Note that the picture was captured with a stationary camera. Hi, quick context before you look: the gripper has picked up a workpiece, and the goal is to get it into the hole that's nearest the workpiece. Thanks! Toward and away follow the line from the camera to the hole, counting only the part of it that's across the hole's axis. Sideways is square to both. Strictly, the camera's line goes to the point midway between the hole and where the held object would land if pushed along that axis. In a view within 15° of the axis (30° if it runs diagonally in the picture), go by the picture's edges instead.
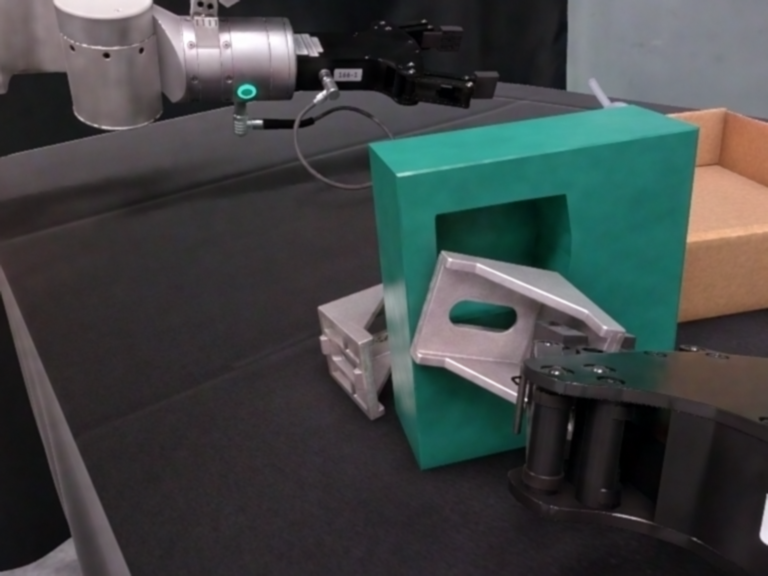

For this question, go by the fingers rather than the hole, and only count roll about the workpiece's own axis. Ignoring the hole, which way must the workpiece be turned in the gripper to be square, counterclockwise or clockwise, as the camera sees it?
It must be turned counterclockwise in the gripper.
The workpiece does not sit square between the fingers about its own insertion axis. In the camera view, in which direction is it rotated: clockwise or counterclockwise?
Clockwise
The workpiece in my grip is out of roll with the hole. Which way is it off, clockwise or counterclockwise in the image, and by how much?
Clockwise, by 20°.
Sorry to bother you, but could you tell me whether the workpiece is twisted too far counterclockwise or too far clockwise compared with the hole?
Clockwise
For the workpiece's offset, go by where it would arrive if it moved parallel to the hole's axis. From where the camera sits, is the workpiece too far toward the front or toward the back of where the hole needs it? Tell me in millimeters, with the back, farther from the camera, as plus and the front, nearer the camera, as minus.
+7.9 mm
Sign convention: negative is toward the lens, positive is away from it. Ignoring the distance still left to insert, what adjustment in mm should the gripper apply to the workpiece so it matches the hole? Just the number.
-7.9
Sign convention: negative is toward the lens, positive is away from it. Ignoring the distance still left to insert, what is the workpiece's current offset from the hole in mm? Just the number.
7.9
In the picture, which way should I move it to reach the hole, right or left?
right
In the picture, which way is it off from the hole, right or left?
left
